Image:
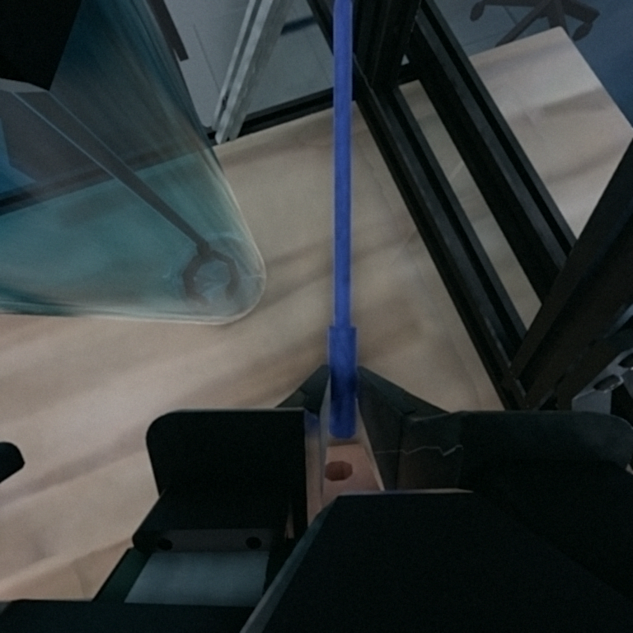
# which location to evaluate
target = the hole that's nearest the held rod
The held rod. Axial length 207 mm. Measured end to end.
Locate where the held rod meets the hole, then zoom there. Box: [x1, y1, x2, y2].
[260, 310, 470, 520]
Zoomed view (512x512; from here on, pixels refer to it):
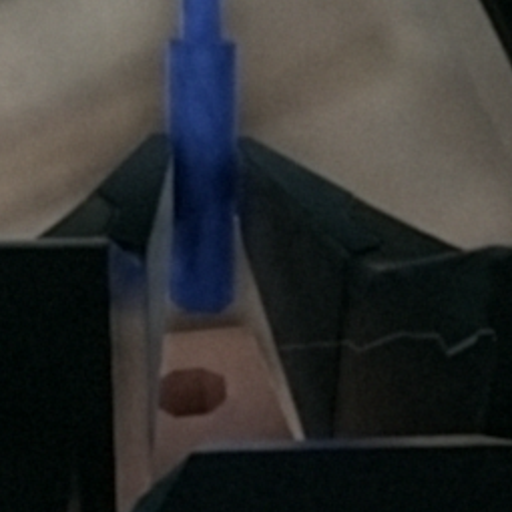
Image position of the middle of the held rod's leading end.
[200, 293]
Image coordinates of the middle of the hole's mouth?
[189, 390]
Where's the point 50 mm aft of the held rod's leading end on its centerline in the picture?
[201, 63]
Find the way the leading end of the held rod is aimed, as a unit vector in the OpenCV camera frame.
[0.01, 1.00, 0.06]
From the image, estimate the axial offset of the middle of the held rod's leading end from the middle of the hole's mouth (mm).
17.0 mm
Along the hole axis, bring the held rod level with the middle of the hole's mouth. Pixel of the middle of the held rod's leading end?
[211, 378]
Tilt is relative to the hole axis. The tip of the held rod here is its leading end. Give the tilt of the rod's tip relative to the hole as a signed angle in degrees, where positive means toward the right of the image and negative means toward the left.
-6.5°
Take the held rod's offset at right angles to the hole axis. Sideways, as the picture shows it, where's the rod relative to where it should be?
Too far right
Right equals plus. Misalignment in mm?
4.7 mm
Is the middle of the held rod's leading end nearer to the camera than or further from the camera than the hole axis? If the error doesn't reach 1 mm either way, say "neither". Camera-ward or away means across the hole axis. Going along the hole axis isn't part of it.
further
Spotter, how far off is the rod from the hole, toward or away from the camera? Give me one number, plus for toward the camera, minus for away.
-3.3 mm
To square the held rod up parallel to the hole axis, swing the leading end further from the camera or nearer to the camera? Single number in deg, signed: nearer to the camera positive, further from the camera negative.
11.3
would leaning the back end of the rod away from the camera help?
yes
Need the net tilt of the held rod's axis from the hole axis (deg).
13.0°
